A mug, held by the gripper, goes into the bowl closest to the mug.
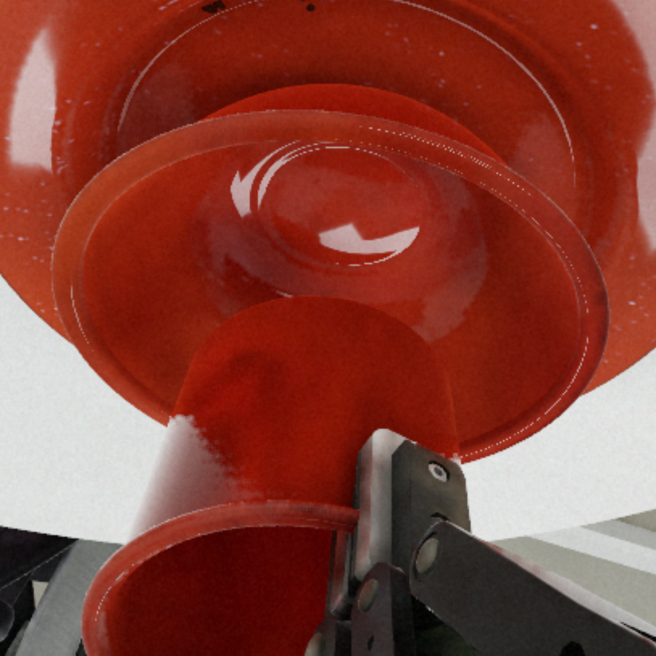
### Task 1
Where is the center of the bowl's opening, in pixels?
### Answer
(324,338)

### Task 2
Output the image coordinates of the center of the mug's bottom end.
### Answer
(319,398)

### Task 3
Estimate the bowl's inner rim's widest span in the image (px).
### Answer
507

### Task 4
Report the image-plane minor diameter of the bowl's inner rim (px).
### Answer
318

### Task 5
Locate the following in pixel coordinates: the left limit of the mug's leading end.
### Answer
(189,383)

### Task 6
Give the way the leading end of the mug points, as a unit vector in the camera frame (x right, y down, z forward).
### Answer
[0.01, -0.53, 0.85]

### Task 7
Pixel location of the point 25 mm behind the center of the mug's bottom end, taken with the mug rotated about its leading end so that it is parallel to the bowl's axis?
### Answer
(308,473)

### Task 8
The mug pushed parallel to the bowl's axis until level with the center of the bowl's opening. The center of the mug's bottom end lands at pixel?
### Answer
(324,361)

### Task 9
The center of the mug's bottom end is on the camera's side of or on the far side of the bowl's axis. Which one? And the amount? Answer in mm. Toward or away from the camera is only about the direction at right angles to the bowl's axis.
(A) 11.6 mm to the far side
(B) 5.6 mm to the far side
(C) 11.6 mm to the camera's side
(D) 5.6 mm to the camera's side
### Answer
A

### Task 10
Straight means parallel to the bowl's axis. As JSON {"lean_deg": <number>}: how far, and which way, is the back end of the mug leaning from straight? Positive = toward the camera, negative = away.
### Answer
{"lean_deg": 14}

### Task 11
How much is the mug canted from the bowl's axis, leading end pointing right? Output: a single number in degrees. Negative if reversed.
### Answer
-2
